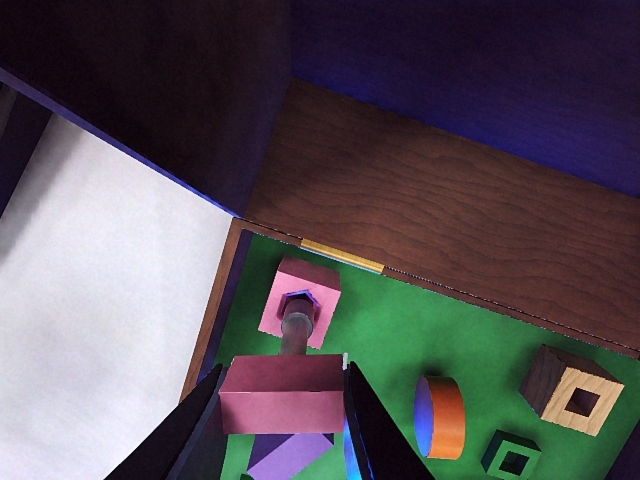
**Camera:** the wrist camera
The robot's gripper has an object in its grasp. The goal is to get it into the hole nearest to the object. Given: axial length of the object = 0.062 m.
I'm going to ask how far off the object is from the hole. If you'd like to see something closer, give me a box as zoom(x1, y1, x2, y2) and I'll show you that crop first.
zoom(240, 250, 340, 350)
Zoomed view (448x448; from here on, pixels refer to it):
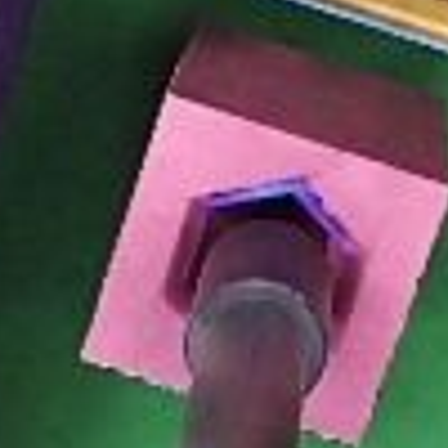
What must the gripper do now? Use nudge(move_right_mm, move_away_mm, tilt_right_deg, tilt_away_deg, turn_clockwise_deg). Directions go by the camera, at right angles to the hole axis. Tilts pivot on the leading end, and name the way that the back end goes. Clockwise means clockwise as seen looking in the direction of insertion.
nudge(-0.3, 0.0, 0, 1, 0)
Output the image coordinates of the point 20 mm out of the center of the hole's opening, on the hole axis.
(246, 378)
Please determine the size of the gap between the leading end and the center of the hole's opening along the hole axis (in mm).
1 mm
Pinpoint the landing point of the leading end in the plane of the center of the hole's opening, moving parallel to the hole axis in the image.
(267, 276)
